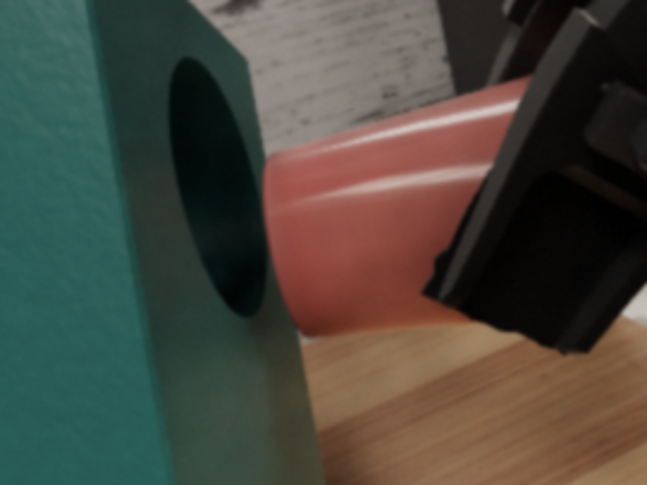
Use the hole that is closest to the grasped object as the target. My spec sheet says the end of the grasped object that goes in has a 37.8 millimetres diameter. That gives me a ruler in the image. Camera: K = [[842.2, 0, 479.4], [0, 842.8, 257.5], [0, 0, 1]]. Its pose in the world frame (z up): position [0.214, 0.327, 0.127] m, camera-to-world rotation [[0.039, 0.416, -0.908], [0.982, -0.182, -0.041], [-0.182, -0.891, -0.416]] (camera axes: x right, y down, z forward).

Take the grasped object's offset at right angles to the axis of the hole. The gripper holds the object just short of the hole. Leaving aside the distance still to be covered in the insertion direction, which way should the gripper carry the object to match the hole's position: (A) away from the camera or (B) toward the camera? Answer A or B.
B
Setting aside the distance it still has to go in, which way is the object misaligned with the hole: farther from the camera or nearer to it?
Farther
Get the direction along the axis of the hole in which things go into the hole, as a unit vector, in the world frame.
[0.04, -1.00, 0.00]
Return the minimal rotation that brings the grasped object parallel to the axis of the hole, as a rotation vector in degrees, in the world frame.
[0, 0, 0]
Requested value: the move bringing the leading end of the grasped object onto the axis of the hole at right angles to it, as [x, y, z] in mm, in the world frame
[2.3, 0.1, 13.1]
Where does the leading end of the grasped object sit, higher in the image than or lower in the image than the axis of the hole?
Lower
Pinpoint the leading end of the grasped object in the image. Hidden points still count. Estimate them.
(291, 246)
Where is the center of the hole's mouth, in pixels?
(223, 189)
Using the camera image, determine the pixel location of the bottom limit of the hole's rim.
(253, 316)
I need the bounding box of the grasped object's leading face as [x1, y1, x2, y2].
[260, 152, 317, 339]
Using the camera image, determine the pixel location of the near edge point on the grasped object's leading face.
(268, 255)
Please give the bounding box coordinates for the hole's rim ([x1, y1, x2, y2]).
[168, 57, 266, 318]
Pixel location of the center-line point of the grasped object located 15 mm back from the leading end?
(376, 229)
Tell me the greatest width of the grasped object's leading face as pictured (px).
191 px
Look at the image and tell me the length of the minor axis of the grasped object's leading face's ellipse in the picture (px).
43 px
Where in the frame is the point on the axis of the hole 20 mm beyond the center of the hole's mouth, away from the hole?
(342, 165)
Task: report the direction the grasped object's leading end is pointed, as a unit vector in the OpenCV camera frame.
[-0.98, 0.19, 0.01]
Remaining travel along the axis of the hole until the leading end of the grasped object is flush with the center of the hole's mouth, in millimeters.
7.4 mm
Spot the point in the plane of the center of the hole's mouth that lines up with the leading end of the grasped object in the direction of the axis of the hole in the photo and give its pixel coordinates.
(249, 254)
